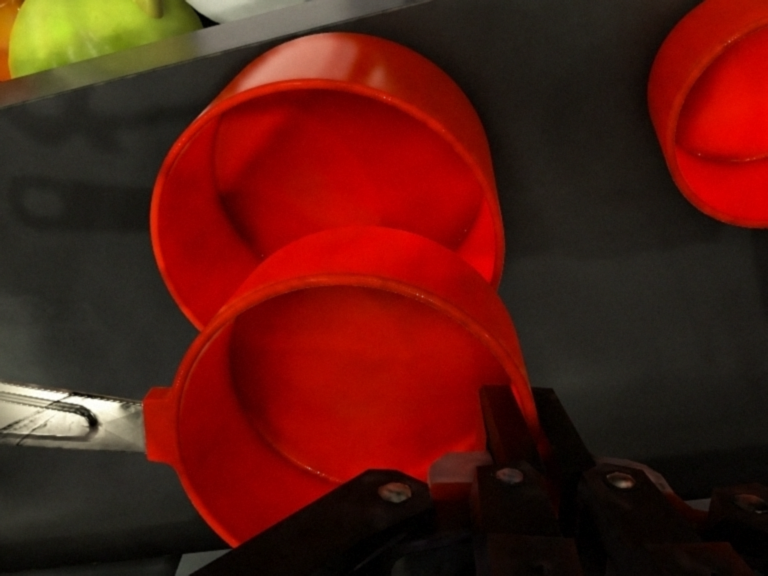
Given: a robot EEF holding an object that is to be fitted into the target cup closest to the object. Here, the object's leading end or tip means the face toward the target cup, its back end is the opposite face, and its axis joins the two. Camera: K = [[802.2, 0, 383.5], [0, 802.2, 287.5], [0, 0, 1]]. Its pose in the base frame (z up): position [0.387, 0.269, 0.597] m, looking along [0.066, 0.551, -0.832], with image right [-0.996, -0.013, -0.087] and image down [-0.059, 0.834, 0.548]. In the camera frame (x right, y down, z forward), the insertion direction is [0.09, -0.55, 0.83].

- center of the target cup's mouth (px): (324, 253)
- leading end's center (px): (369, 366)
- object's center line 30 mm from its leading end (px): (353, 437)
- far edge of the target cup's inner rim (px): (300, 379)
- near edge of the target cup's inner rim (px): (355, 93)
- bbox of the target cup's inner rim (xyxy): [160, 91, 493, 383]
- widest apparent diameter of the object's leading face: 299 px
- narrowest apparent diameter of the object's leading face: 262 px
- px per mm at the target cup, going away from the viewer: 3.4
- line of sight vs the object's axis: 29°
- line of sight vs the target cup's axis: 32°
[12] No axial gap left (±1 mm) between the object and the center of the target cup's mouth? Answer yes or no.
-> no
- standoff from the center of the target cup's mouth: 2.31 cm
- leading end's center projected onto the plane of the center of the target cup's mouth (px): (378, 310)
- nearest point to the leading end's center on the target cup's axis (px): (309, 306)
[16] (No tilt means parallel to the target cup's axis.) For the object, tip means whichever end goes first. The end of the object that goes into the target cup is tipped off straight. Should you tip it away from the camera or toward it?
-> toward
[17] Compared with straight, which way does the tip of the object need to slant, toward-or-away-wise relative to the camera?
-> Toward the camera
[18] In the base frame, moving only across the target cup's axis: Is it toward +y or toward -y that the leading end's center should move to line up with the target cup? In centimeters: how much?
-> -y, 1.62 cm
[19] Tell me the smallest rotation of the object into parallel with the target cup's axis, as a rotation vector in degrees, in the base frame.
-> [-11, -1, 0]
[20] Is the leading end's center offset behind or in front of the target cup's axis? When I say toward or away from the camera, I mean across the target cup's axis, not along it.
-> behind
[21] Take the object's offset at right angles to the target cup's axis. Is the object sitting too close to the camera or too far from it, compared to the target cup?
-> Too far
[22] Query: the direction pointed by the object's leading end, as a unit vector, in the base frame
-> [-0.01, 0.18, -0.98]
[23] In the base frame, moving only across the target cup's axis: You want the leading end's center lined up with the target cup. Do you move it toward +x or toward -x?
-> +x
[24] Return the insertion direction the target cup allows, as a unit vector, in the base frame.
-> [0.00, 0.00, -1.00]
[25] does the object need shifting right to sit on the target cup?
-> no
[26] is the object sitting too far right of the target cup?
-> yes
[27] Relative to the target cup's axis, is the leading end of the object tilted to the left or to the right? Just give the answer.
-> right
